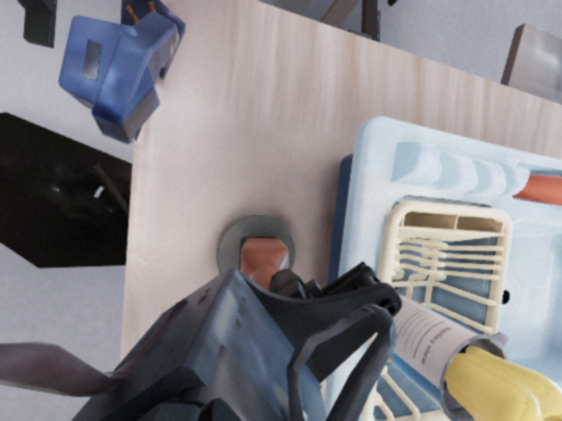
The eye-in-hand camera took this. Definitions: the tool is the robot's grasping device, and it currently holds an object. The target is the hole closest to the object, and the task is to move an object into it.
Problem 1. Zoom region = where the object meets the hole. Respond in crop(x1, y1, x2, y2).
crop(200, 190, 320, 310)
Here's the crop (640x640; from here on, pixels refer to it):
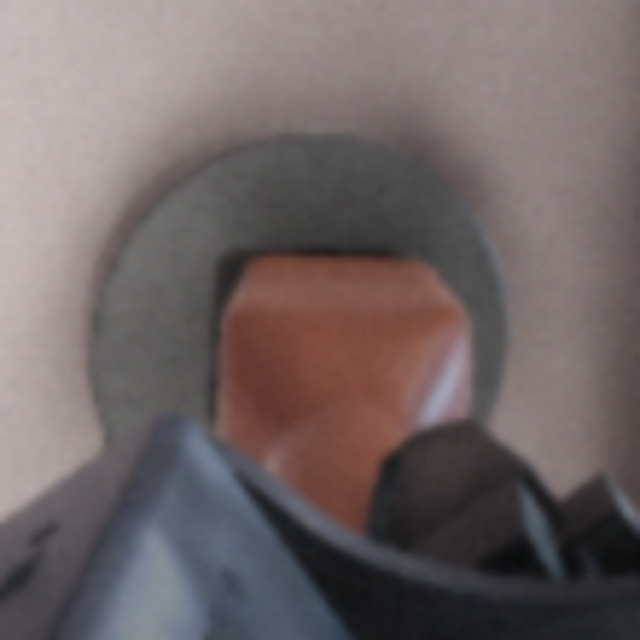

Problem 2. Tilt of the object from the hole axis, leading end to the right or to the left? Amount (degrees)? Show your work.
Leading end at (338, 348)
50 mm back along its center line: (343, 453)
If it were straight, that would be at (431, 432)
The difference has a component of 84.8 px to the left
At about 7.31 px/mm, that's 84.8 / 7.31 = 11.6 mm
Its rear end leans asin(11.6 / 50) = 13° that way, so its leading end points to the right
Answer: 13° right

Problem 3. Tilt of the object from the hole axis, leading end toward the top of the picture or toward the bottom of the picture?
up

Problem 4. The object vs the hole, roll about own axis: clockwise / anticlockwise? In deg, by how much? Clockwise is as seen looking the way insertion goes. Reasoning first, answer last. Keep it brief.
Across its leading end, its midline runs from (239, 345) to (436, 351)
Matched to the hole, that would run from (239, 342) to (436, 354)
So it's rolled about 2° anticlockwise
Answer: 2° anticlockwise
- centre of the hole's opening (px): (310, 346)
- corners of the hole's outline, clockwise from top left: (217, 247), (411, 252), (398, 439), (204, 443)
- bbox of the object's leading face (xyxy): [235, 251, 441, 443]
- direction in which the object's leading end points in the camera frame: [-0.08, -0.11, 0.99]
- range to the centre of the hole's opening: 24.5 cm

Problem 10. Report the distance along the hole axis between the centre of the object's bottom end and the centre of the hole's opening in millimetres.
Can't tell exactly at this size: roughly 0 to 24 mm. A closer look would settle it.
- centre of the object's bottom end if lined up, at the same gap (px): (320, 356)
